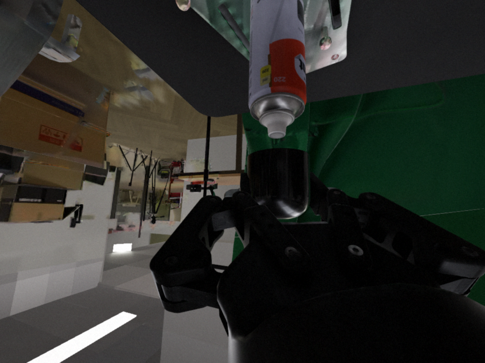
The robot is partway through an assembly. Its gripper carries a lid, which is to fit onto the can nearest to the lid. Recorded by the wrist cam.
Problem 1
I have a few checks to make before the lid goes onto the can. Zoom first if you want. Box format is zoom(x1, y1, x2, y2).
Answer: zoom(220, 100, 330, 210)
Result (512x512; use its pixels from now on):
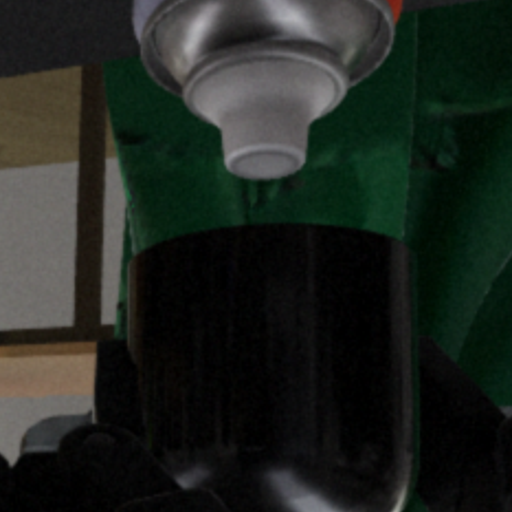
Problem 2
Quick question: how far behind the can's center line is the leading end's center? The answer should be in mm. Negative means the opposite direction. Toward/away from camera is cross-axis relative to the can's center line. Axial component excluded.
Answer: -1.5
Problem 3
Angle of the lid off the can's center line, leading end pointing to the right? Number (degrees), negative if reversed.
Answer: 0
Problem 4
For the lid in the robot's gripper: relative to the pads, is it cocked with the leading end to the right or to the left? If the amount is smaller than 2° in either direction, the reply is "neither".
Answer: Right
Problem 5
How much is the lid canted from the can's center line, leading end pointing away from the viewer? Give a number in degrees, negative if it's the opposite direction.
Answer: 0
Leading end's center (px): (267, 268)
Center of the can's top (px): (264, 165)
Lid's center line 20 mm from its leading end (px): (268, 373)
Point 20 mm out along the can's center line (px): (265, 264)
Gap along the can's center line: 21.3 mm
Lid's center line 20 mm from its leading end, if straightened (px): (268, 372)
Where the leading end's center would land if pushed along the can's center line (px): (266, 162)
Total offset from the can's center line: 1.6 mm
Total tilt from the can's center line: 0°
